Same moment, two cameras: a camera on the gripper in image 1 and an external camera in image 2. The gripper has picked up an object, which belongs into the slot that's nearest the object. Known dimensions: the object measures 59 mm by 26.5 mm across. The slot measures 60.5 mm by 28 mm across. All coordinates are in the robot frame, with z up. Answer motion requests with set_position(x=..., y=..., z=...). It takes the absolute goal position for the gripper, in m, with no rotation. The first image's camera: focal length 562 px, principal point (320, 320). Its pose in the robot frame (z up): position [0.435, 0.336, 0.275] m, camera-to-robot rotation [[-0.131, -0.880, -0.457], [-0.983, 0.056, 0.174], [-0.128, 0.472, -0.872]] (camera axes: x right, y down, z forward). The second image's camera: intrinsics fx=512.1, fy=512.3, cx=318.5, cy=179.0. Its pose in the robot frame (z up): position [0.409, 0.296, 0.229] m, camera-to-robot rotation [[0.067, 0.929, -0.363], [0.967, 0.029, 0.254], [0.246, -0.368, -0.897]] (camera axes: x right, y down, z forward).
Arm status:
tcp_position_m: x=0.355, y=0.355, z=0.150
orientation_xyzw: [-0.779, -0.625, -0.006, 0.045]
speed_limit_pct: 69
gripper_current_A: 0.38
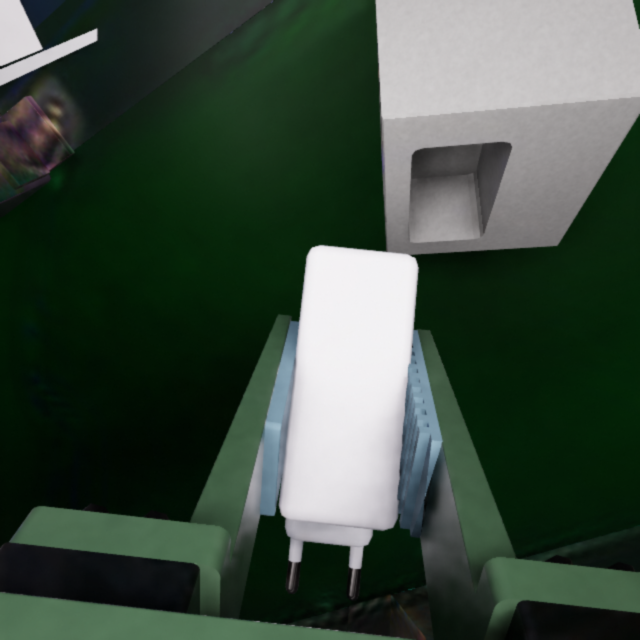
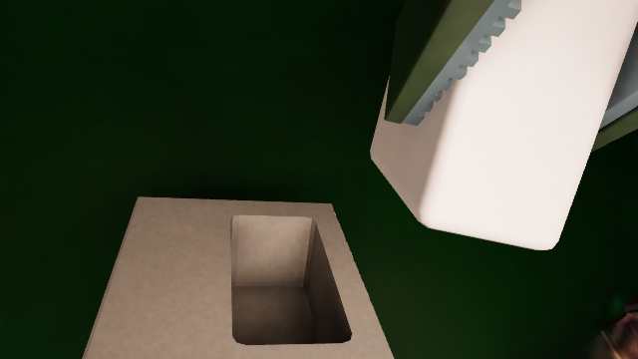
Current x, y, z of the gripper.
x=0.355, y=0.355, z=0.150

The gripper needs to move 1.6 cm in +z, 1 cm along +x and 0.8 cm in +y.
set_position(x=0.365, y=0.363, z=0.166)
